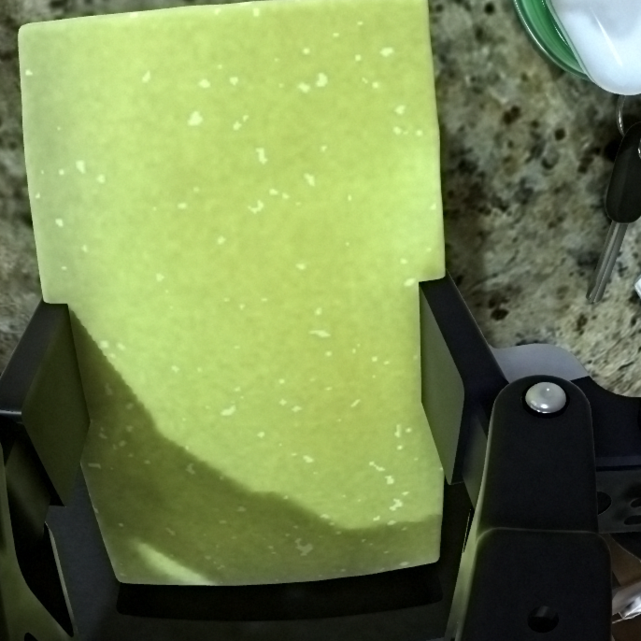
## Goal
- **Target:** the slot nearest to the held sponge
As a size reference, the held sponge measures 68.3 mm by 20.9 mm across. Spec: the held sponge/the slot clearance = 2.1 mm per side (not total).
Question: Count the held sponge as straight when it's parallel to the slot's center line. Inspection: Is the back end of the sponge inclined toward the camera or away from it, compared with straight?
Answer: The back end is inclined 12° away from the camera.
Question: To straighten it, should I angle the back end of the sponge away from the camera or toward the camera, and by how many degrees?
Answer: Toward the camera, 12 degrees
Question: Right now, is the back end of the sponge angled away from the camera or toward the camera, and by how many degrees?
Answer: Away from the camera, 12 degrees
